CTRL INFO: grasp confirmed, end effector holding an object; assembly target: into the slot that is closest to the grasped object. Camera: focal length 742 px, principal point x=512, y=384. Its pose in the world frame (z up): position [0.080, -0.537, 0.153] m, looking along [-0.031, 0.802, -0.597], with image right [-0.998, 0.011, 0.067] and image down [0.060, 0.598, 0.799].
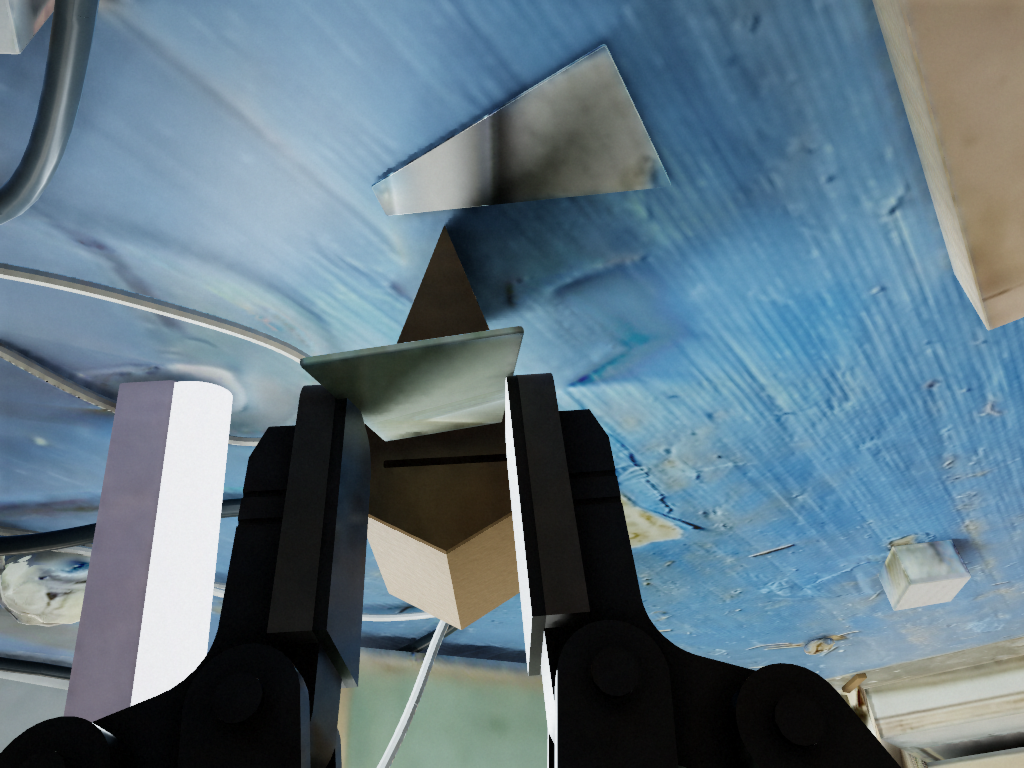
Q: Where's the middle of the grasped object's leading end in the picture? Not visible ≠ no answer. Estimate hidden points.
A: x=443, y=430
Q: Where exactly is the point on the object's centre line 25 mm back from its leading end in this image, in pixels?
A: x=436, y=410
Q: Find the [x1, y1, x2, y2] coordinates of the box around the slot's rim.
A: [383, 453, 507, 468]
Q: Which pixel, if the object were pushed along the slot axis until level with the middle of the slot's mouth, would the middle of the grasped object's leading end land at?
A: x=445, y=443
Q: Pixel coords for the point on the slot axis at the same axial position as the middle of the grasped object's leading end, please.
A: x=443, y=447
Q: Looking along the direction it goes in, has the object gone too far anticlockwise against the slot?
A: Yes
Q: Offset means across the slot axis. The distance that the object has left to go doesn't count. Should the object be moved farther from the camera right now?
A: No
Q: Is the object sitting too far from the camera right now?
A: Yes
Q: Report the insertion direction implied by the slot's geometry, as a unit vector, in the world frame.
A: [0.00, 1.00, 0.00]
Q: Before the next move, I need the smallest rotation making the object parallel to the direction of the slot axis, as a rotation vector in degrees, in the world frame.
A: [26, 0, 1]
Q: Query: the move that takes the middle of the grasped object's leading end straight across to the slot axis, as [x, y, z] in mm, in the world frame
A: [0.0, 0.0, 4.2]
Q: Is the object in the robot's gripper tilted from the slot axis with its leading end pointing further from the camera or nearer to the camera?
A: further
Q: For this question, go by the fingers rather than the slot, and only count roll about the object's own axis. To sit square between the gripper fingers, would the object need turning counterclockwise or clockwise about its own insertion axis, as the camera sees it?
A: Clockwise
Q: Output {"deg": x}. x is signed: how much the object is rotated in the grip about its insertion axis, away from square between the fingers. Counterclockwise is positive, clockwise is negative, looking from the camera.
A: {"deg": 6}
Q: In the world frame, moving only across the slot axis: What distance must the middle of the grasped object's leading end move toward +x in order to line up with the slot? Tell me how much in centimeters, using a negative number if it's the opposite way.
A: 0.0
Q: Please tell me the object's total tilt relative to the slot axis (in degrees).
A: 26
